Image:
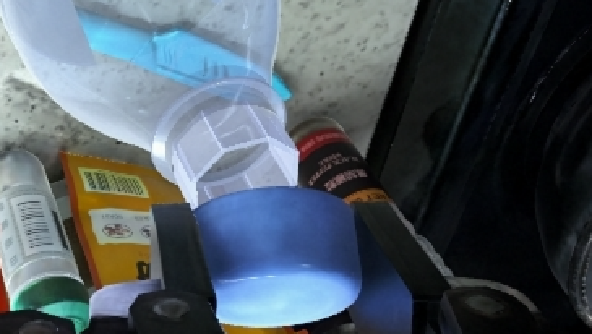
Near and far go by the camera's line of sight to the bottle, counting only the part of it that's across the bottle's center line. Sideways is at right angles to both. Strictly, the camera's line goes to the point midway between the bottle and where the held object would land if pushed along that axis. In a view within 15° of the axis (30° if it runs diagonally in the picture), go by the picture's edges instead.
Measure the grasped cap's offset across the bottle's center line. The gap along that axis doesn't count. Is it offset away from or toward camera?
Toward
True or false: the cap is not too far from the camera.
True
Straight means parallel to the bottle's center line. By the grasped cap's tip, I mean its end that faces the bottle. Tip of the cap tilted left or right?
Right
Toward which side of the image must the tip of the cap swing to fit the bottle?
Left
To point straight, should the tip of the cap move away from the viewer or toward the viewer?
away
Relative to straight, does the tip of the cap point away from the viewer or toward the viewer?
toward
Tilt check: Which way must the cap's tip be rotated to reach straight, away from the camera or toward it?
The tip must be rotated 11° away from the camera.
